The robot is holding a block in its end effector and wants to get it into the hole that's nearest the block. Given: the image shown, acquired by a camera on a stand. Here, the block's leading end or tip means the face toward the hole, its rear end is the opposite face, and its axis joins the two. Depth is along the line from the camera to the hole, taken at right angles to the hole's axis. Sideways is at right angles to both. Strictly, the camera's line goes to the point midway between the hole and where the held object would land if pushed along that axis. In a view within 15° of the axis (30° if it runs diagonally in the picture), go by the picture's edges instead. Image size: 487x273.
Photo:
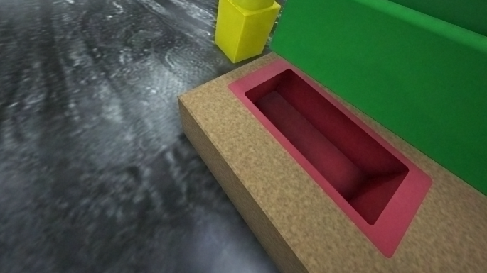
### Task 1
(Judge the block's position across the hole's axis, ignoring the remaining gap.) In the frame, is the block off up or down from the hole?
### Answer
down
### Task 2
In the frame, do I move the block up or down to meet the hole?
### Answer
up
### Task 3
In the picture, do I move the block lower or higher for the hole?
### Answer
Move it higher in the picture.
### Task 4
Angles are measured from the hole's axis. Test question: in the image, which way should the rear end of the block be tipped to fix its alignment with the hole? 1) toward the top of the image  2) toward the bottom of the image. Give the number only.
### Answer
2
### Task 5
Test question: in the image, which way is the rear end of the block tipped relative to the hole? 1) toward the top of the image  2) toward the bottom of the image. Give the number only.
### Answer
1
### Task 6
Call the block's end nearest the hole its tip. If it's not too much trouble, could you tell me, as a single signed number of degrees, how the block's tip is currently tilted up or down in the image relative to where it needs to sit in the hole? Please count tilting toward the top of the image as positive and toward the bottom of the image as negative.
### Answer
-4.7°
